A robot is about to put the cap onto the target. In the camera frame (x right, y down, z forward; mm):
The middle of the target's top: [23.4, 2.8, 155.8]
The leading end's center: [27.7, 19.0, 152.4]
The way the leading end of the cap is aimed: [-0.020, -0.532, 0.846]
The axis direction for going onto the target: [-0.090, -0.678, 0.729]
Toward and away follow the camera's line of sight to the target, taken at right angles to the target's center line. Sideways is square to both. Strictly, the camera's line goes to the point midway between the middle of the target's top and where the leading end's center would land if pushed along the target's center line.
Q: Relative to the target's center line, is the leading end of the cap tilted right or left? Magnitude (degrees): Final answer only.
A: right, 0.6°

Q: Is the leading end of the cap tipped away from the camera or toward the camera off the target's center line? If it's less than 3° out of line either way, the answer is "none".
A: away

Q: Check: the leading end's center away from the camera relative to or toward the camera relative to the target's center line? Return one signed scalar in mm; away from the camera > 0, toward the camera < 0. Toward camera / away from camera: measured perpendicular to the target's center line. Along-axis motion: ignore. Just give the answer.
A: 10.0

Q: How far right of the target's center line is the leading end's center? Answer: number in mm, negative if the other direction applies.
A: 0.1
